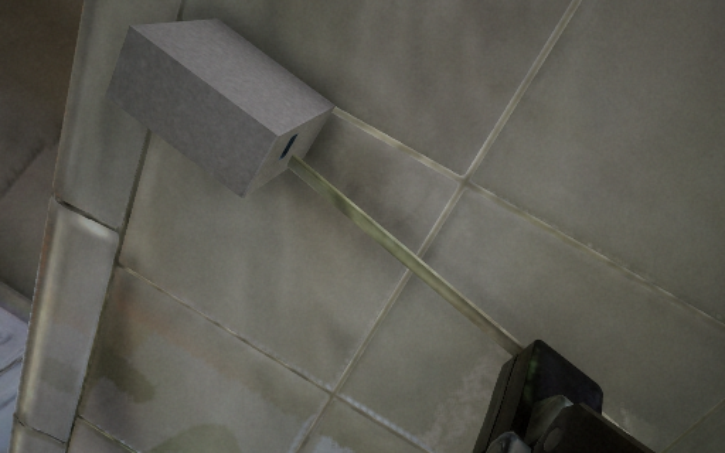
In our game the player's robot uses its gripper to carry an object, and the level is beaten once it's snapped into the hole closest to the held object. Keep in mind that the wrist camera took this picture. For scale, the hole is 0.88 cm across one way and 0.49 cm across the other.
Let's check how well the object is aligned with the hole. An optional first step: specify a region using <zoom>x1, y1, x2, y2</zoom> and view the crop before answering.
<zoom>250, 130, 400, 280</zoom>
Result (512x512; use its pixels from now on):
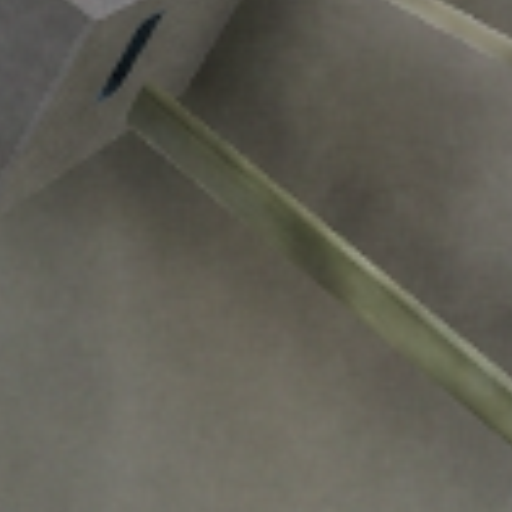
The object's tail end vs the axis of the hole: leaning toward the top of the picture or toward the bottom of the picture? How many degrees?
Down, 3°
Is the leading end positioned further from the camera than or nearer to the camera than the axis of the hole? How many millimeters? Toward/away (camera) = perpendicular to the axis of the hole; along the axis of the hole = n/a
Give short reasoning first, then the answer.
Leading end at (137,101), hole at (129,57)
Gap along the axis ≈ 3.3 mm
Pushed straight in, it lands at (105,78)
Its miss has a component of 6.5 px nearer to the camera
Scale that way ≈ 2.52 px/mm
Offset = 6.5 / 2.52 = 2.6 mm
=> Nearer, 2.6 mm
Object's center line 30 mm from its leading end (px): (408,327)
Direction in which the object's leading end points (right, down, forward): [-0.76, -0.64, 0.10]
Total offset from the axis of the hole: 3.7 mm
